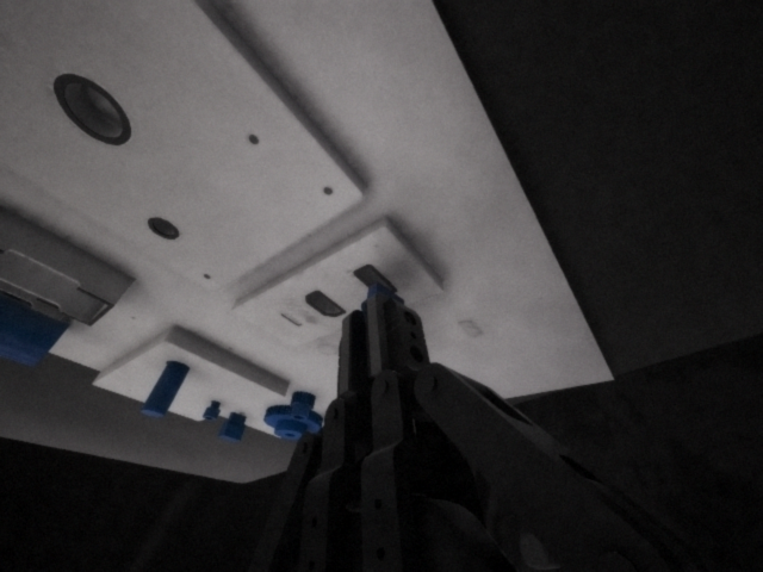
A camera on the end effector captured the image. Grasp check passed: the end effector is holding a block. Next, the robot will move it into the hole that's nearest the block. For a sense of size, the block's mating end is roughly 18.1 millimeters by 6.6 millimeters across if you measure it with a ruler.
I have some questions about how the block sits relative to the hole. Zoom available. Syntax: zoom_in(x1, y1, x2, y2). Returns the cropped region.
zoom_in(340, 230, 460, 350)
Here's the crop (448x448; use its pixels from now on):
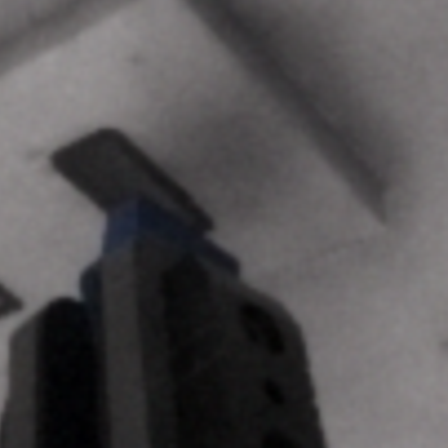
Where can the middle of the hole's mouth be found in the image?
(134, 193)
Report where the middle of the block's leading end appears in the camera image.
(174, 239)
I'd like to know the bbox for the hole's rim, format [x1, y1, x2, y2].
[65, 139, 199, 242]
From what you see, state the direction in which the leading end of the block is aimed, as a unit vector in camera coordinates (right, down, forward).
[0.06, -0.66, 0.75]
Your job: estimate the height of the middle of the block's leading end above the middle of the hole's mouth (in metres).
0.0078 m
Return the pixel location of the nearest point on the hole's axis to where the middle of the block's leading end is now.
(128, 237)
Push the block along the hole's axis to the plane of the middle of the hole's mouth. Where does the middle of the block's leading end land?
(178, 195)
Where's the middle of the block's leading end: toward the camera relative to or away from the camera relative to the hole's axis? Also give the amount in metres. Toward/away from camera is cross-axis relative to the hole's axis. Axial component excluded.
Toward, 0.0006 m
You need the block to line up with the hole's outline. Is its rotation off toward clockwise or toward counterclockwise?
It's off toward counterclockwise.
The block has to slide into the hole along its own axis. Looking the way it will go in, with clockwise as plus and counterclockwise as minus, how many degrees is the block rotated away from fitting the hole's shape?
-11.6°
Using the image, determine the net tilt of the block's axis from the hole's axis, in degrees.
7.5 deg
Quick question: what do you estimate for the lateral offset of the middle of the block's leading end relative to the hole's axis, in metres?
0.0060 m
